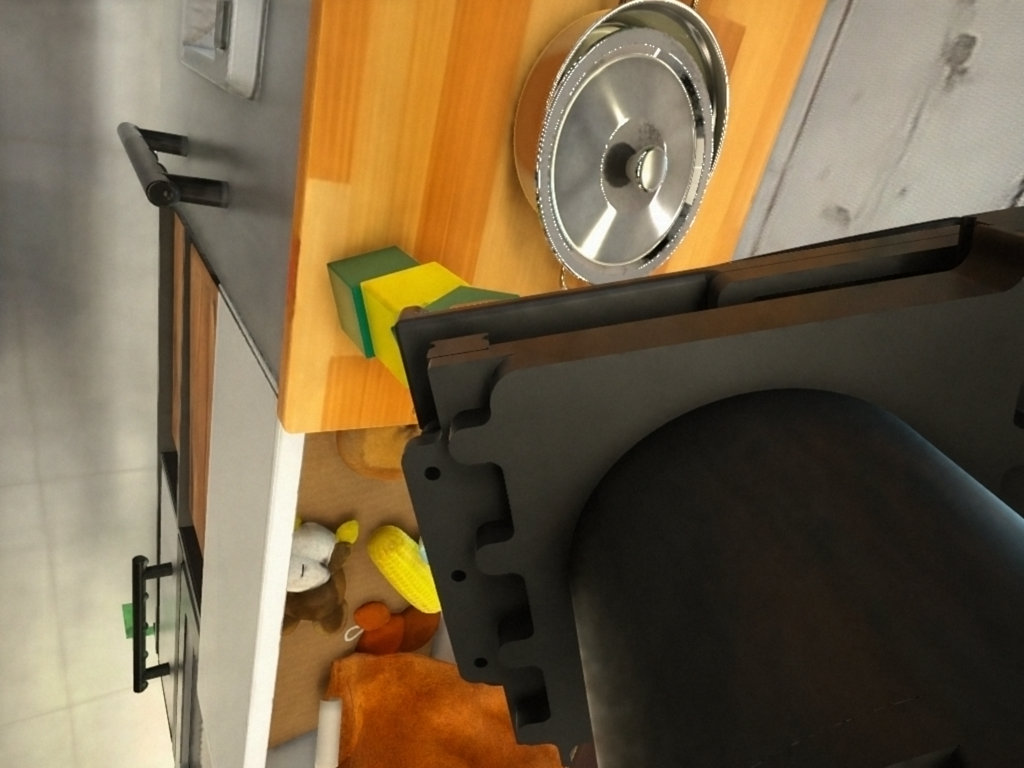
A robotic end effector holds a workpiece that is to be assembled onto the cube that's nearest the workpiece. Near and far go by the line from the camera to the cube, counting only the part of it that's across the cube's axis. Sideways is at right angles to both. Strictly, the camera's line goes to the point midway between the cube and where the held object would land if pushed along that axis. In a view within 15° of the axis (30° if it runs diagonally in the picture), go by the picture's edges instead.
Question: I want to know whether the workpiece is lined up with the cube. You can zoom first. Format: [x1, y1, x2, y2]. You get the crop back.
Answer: [310, 230, 530, 450]
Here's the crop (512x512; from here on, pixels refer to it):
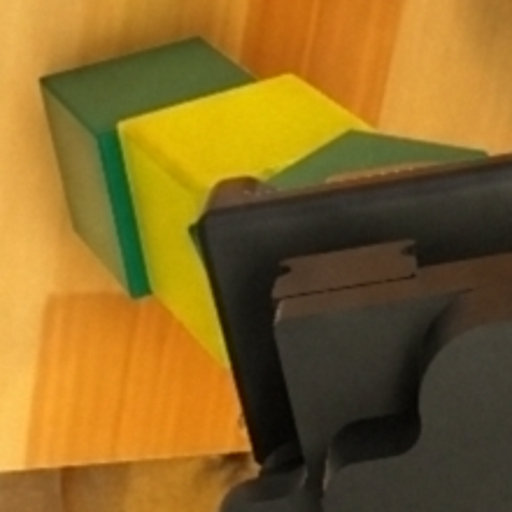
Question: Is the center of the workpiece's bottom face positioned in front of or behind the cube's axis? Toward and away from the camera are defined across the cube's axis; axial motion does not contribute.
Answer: In front
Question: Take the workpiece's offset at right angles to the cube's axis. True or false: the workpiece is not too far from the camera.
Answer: True
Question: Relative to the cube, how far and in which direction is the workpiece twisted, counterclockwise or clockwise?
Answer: It's twisted 9° counterclockwise.
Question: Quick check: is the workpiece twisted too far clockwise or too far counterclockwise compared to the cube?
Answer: counterclockwise
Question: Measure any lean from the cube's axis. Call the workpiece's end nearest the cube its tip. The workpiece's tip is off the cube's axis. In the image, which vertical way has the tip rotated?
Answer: Down
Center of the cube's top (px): x=304, y=253
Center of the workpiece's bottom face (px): x=306, y=267
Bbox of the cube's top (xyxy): [192, 132, 401, 372]
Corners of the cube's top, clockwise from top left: x=192, y=191, x=384, y=132, x=401, y=307, x=225, y=372
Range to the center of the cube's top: 21.4 cm
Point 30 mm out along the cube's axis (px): x=407, y=344
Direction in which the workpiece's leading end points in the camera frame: [-0.65, -0.21, 0.73]
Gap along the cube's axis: 8.8 mm
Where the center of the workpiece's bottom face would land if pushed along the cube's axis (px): x=278, y=242
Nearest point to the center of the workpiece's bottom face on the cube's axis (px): x=332, y=278
